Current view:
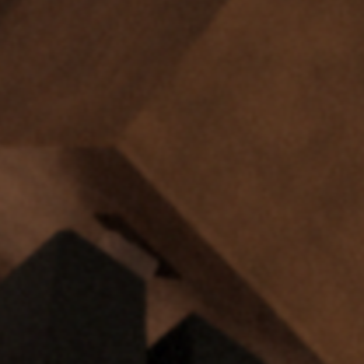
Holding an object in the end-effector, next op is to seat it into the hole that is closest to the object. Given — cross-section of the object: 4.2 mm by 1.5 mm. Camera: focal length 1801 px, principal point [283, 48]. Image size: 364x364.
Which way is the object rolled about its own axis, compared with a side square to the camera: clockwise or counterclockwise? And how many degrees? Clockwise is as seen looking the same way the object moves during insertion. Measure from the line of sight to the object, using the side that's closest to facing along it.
17.2 degrees clockwise

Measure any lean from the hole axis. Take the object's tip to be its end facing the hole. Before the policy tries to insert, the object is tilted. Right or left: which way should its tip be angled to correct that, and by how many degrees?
Right, 7.6 degrees

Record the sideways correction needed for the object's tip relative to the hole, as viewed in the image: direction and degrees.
Right, 7.6°

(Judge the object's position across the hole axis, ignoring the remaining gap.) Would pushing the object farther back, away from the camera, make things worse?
No

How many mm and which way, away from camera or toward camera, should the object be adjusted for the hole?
3.1 mm away from the camera.

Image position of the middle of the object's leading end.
[133, 245]

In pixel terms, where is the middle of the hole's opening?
[136, 246]

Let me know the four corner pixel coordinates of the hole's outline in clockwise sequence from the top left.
[89, 212], [119, 214], [184, 280], [152, 277]

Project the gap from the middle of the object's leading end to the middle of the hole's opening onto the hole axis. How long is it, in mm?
1.1 mm

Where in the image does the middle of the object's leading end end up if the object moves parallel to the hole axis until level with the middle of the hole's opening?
[142, 234]

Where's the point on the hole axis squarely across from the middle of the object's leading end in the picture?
[128, 258]
